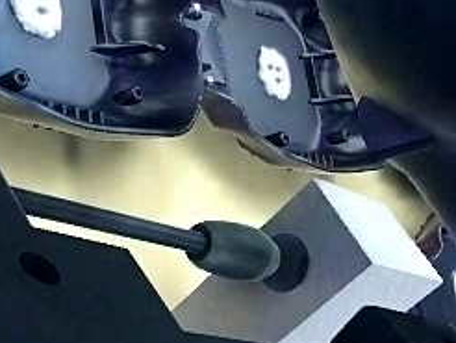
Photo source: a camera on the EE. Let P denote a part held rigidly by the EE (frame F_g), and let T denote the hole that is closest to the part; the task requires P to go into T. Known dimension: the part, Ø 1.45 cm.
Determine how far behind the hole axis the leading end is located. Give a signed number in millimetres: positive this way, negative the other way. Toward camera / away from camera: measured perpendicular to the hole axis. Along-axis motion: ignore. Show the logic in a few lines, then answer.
Leading end at x=265, y=258, hole at x=282, y=262
Gap along the axis ≈ 2.3 mm
Pushed straight in, it lands at x=270, y=259
Its miss has a component of 12.8 px away from the viewer
Scale that way ≈ 3.19 px/mm
Offset = 12.8 / 3.19 = 4.0 mm
Answer: 4.0
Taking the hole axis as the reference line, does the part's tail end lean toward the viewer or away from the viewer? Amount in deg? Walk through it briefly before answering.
If it were straight, the part would be seen about 36° from end-on
It's seen about 36° from end-on
Its tail end leans 36 - 36 = 0°
Answer: 0°
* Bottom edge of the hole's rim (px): x=276, y=292
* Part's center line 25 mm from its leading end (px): x=204, y=245
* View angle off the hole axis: 35°
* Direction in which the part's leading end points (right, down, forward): [0.72, 0.18, 0.67]
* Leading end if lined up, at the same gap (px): x=277, y=261
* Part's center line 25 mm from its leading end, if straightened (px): x=205, y=244
